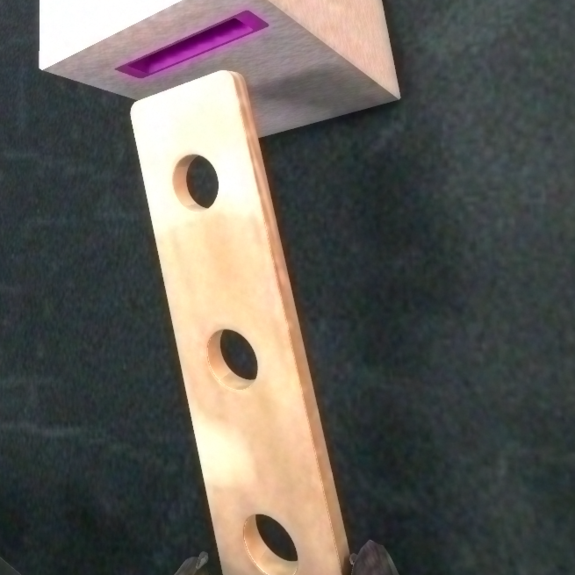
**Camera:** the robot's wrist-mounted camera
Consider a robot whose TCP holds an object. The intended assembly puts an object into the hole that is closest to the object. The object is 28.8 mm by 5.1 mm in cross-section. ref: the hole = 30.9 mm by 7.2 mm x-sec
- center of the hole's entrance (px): (187, 48)
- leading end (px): (182, 86)
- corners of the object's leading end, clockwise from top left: (128, 103), (227, 65), (241, 68), (144, 104)
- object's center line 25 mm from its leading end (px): (206, 200)
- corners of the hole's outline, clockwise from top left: (126, 65), (234, 17), (254, 30), (148, 73)
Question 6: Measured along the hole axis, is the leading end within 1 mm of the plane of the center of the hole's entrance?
no
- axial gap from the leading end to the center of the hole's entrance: 8.9 mm
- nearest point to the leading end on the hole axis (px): (190, 85)
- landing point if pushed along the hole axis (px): (179, 49)
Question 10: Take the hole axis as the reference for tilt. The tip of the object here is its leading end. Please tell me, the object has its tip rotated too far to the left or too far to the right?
Too far to the left.
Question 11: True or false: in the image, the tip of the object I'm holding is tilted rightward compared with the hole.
False
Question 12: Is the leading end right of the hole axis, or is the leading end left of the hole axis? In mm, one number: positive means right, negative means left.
-1.7
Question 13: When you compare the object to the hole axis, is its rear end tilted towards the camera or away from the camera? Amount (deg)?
9.3° away
